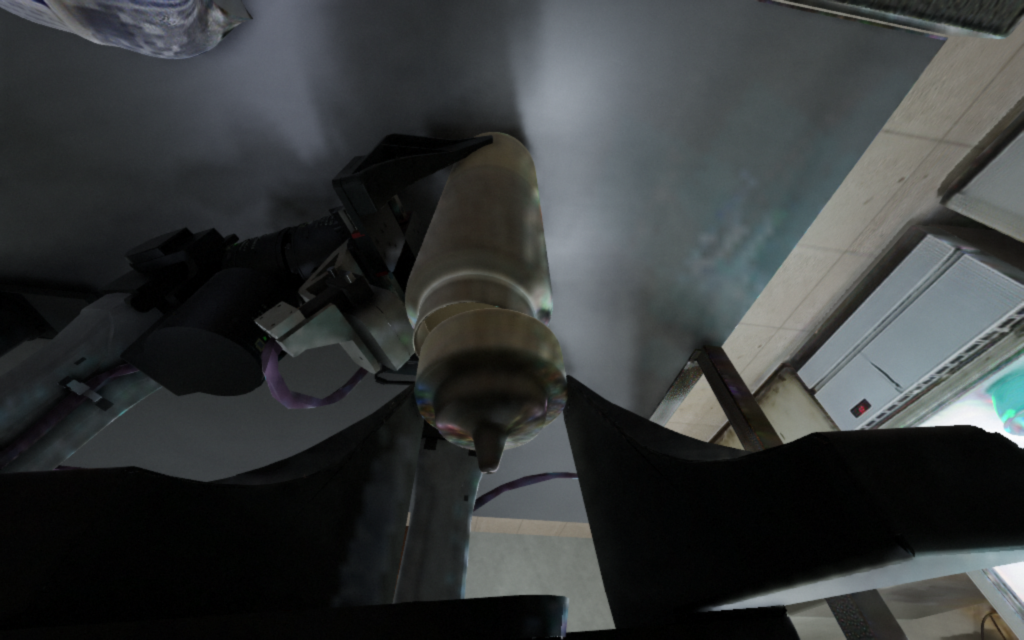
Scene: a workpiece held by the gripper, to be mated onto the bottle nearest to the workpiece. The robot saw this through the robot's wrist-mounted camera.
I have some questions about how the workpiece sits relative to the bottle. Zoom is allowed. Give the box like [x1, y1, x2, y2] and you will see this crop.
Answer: [370, 190, 670, 490]
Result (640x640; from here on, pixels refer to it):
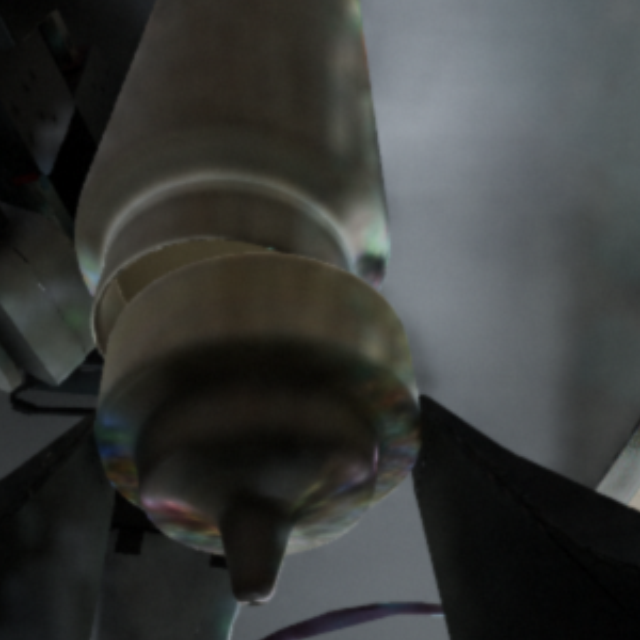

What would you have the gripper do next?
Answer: Swing the workpiece's rear end 3 degrees left, pivoting on its leading end. Shift the workpiece 7.6 mm left and 1.6 mm toward the camera. Then slide it straight on.
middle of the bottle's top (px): (223, 339)
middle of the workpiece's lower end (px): (259, 365)
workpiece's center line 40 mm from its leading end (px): (261, 554)
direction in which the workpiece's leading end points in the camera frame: [-0.05, -0.66, 0.75]
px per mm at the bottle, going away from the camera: 3.5
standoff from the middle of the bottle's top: 4.7 mm
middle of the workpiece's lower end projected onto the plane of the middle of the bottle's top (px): (260, 348)
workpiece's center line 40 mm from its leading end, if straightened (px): (247, 553)
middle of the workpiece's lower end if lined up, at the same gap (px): (221, 356)
